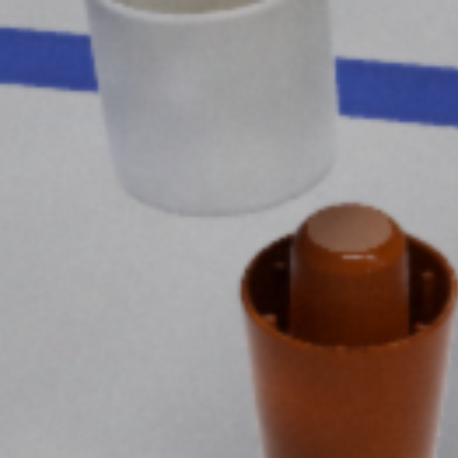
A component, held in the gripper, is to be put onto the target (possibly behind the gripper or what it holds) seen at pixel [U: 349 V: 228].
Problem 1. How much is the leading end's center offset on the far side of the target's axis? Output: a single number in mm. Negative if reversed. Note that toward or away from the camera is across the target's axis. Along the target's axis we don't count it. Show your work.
Leading end at (225, 155), target at (349, 228)
Gap along the axis ≈ 5.7 mm
Pushed straight on, it lands at (229, 217)
Its miss has a component of 13.5 px farther from the camera
Scale that way ≈ 7.15 px/mm
Offset = 13.5 / 7.15 = 1.9 mm
Answer: 1.9
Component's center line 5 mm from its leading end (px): (219, 97)
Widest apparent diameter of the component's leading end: 228 px
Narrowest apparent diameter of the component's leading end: 120 px
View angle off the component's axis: 59°
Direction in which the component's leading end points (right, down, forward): [0.07, 0.70, 0.71]
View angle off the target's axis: 56°
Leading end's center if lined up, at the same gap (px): (349, 166)
